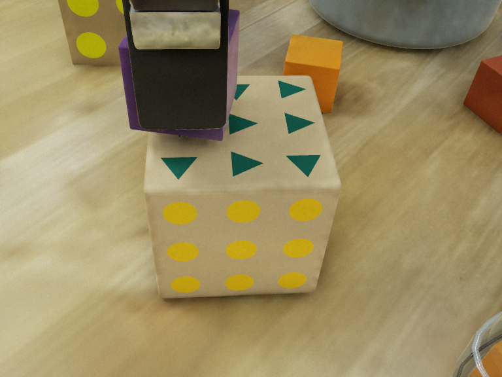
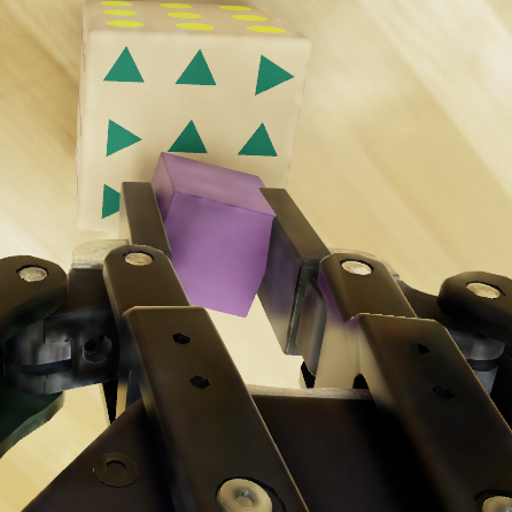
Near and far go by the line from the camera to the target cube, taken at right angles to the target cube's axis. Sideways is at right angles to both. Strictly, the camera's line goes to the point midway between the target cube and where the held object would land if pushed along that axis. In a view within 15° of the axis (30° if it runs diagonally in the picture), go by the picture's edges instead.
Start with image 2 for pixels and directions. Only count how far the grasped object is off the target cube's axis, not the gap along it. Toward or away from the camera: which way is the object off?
Away from the camera

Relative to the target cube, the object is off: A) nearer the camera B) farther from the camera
B

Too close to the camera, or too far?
Too far.

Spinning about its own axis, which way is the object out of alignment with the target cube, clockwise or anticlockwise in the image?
It's out clockwise.

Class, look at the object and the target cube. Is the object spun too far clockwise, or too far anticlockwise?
clockwise
